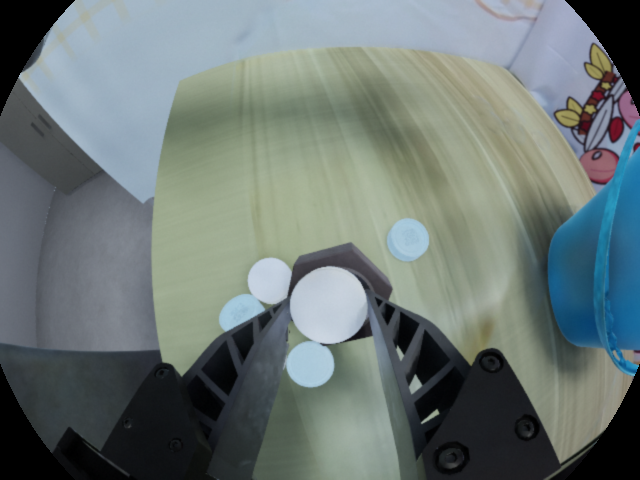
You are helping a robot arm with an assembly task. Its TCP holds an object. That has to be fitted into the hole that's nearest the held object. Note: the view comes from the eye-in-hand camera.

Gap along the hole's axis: 5 mm

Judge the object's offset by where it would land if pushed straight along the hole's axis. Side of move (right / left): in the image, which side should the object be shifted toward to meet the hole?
Right

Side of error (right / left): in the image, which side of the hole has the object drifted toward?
Left
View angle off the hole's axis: 28°
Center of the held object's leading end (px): [330, 301]
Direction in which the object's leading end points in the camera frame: [0.12, 0.04, 0.99]
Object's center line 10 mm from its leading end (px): [328, 307]
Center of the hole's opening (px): [336, 303]

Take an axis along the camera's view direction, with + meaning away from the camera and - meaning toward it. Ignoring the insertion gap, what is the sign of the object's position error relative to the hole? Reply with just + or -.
-
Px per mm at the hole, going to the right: 2.1

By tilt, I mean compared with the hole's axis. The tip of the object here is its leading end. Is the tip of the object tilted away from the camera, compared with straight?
Yes

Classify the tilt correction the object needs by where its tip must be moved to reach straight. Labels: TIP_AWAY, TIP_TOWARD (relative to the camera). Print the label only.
TIP_TOWARD
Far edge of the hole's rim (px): [333, 333]
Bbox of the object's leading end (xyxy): [295, 266, 365, 335]
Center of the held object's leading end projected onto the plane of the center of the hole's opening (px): [330, 297]
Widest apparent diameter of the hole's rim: 73 px
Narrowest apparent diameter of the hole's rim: 63 px
